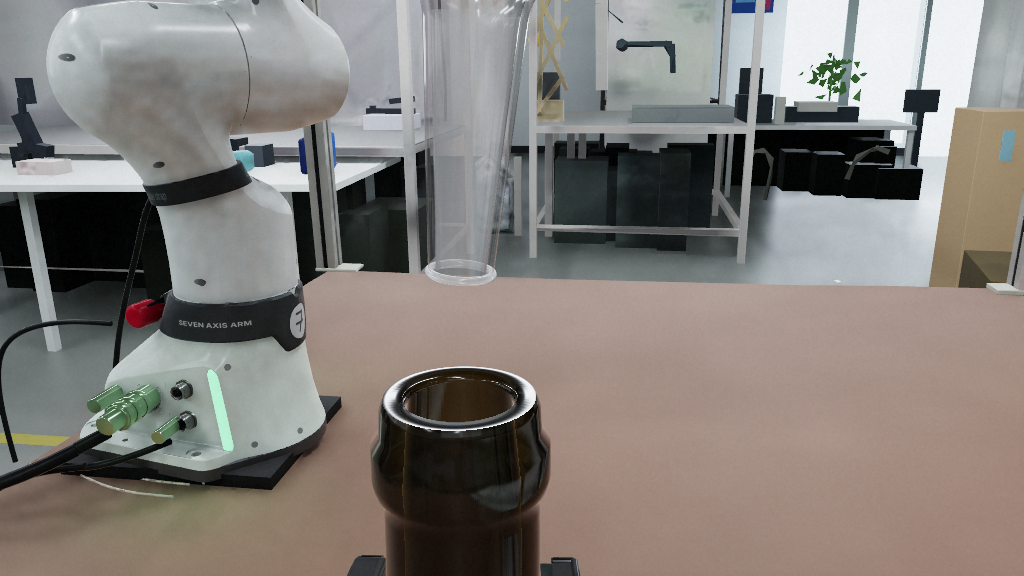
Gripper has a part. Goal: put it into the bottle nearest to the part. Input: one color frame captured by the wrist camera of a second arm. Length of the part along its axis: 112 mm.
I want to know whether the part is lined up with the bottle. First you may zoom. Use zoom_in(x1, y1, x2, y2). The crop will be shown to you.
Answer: zoom_in(180, 16, 740, 576)
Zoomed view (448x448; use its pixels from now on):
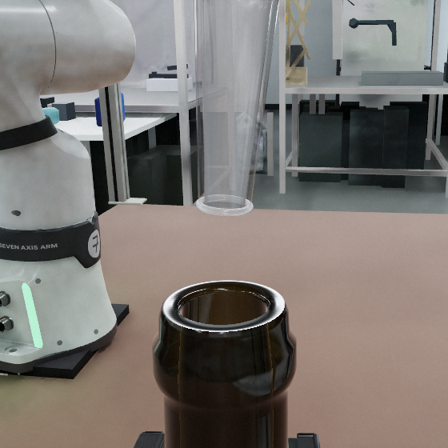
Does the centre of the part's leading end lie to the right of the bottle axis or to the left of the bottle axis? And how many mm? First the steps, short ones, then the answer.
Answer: Lower end at [224, 208], bottle at [224, 304]
Gap along the axis ≈ 22.3 mm
Pushed straight in, it lands at [227, 304]
Its miss has a component of 3.3 px to the right
Scale that way ≈ 4.46 px/mm
Offset = 3.3 / 4.46 = 0.7 mm
Answer: right, 0.7 mm
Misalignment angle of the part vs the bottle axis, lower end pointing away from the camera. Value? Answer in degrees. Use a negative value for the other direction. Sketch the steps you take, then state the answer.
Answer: If it were straight, the part would be seen about 75° from end-on
It's seen about 73° from end-on
Its rear end leans 75 - 73 = 2° nearer to the camera, so its lower end points further from the camera
Answer: 2
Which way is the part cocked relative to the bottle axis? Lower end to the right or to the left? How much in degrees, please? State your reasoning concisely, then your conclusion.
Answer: Lower end at [224, 208]
30 mm back along its center line: [232, 65]
If it were straight, that would be at [220, 64]
The difference has a component of 12.2 px to the right
At about 5.0 px/mm, that's 12.2 / 5.0 = 2.4 mm
Its rear end leans asin(2.4 / 30) = 5° that way, so its lower end points to the left
Answer: left, 5°
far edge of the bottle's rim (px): [223, 286]
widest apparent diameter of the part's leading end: 58 px
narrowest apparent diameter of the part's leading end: 17 px
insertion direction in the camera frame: [0.01, 0.96, 0.28]
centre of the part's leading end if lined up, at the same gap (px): [221, 208]
